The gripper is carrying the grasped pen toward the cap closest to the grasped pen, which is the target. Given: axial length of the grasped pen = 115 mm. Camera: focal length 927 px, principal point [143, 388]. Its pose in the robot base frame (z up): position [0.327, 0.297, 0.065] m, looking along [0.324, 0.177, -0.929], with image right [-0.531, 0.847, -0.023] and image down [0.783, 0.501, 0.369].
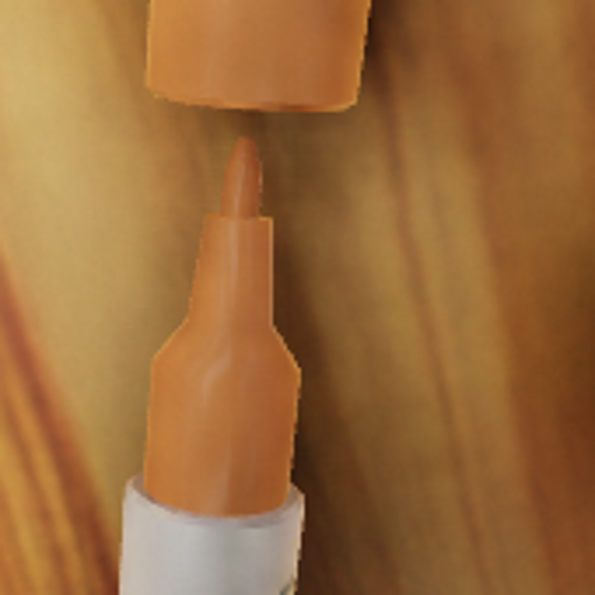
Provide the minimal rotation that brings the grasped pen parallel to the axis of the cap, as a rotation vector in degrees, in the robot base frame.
[-3, 5, 0]

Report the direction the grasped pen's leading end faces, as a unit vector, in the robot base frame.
[-0.87, -0.48, -0.10]

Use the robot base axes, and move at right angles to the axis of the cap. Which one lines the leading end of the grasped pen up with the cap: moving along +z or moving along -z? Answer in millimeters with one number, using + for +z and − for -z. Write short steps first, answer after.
Move right ≈ 0.0 mm, along [-0.48, 0.87, 0.09]
Move farther from the camera ≈ -2.2 mm, along [-0.04, 0.08, -1.00]
z: 0.0 × 0.09 + -2.2 × -1.0 = 2.2 mm
Final answer: 2.2

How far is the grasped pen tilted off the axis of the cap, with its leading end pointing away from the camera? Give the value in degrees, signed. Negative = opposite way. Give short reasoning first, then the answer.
Leading end at [245, 138]
20 mm back along its center line: [219, 433]
If it were straight, that would be at [219, 423]
The difference has a component of 12.0 px closer to the camera
At about 5.69 px/mm, that's 12.0 / 5.69 = 2.1 mm
Its back end leans asin(2.1 / 20) = 6° that way, so its leading end points farther from the camera
Final answer: 6

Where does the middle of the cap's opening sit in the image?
[250, 101]

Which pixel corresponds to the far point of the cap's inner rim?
[250, 95]

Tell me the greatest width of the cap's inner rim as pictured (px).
180

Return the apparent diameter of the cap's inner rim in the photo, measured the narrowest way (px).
14

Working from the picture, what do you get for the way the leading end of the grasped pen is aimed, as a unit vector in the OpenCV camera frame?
[0.06, -0.96, -0.27]

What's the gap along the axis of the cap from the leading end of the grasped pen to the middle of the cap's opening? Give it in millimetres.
2.4 mm

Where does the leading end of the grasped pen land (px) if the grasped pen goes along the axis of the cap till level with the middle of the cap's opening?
[249, 98]

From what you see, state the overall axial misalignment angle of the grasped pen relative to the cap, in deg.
6
